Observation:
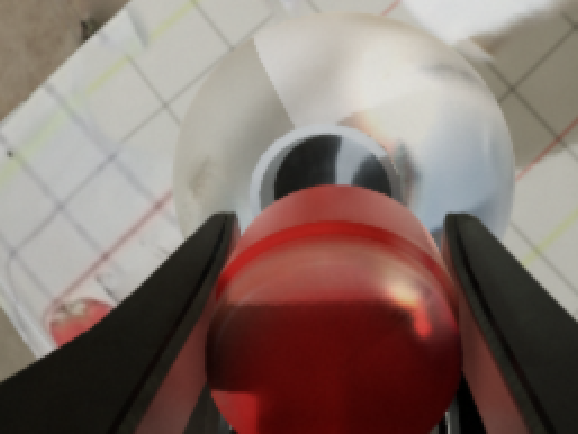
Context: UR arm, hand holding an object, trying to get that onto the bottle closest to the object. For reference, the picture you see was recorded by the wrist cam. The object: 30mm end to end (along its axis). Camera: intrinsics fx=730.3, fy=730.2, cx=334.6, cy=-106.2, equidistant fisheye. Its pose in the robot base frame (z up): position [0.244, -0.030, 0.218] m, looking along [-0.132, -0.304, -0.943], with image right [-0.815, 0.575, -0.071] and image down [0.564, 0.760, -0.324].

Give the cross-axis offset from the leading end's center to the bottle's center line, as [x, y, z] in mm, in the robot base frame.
[-4.4, -10.2, 0.0]
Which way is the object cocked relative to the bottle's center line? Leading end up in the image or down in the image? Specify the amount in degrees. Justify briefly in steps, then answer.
Leading end at (336, 280)
30 mm back along its center line: (333, 375)
If it were straight, that would be at (314, 339)
The difference has a component of 36.2 px down in the image
At about 9.44 px/mm, that's 36.2 / 9.44 = 3.8 mm
Its back end leans asin(3.8 / 30) = 7° that way, so its leading end points up in the image
=> up, 7°
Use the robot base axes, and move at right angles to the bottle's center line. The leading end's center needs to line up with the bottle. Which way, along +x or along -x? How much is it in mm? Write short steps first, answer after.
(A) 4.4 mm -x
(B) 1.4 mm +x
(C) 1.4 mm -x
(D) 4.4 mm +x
Move right ≈ -2.3 mm, along [-0.82, 0.58, 0.00]
Move down in the image ≈ -10.9 mm, along [0.58, 0.82, 0.00]
x: -2.3 × -0.82 + -10.9 × 0.58 = -4.4 mm
=> A
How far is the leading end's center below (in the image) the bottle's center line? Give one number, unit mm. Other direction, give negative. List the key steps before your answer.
Leading end at (336, 280), bottle at (325, 197)
Gap along the axis ≈ 8.7 mm
Pushed straight on, it lands at (340, 269)
Its miss has a component of 71.6 px down in the image
Scale that way ≈ 6.58 px/mm
Offset = 71.6 / 6.58 = 10.9 mm
=> 10.9
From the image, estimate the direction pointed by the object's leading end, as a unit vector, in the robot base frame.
[-0.03, -0.14, -0.99]
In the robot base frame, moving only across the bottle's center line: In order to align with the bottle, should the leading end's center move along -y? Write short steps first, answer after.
Move right ≈ -2.3 mm, along [-0.82, 0.58, 0.00]
Move down in the image ≈ -10.9 mm, along [0.58, 0.82, 0.00]
y: -2.3 × 0.58 + -10.9 × 0.82 = -10.3 mm
=> yes
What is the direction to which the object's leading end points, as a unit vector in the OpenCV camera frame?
[0.01, 0.20, 0.98]
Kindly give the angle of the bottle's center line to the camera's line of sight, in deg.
7°
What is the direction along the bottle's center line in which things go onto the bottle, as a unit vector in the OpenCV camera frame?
[0.07, 0.32, 0.94]
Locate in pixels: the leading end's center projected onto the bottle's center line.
(319, 203)
